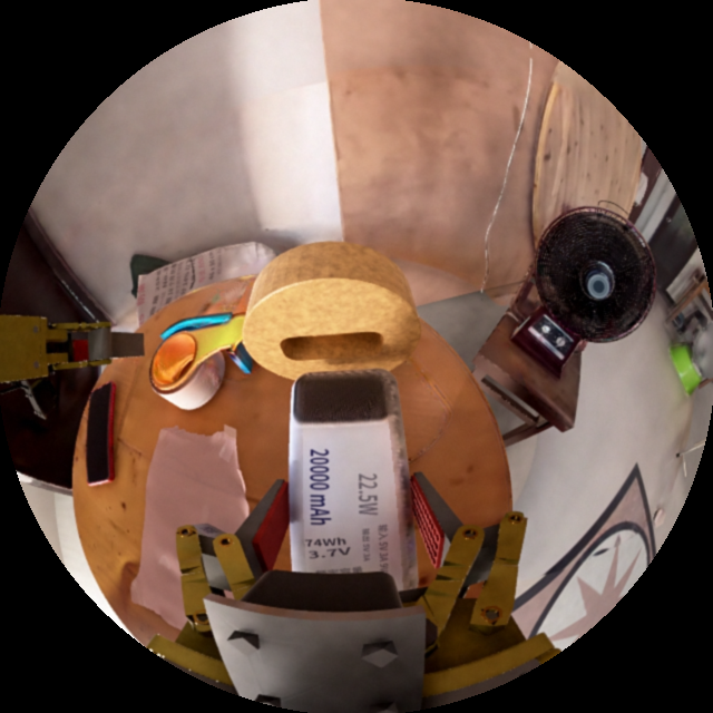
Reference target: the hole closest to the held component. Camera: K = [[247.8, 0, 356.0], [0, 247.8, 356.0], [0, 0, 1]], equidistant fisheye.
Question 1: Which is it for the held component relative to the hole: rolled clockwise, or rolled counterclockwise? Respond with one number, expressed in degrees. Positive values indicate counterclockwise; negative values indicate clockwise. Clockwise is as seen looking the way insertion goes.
0
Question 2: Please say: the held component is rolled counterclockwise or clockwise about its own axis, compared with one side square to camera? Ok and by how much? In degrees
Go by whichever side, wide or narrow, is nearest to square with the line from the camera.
Counterclockwise, 2°
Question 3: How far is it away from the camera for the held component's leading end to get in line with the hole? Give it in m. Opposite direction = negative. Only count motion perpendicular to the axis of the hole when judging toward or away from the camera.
-0.0102
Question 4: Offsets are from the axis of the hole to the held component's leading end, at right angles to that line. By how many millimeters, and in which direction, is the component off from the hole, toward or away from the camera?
10.2 mm away from the camera
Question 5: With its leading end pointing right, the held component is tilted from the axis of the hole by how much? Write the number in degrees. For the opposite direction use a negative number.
1
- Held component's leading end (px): (344, 375)
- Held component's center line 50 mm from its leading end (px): (347, 446)
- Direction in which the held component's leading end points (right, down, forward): [-0.06, -0.85, 0.52]
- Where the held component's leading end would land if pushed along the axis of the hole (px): (343, 354)
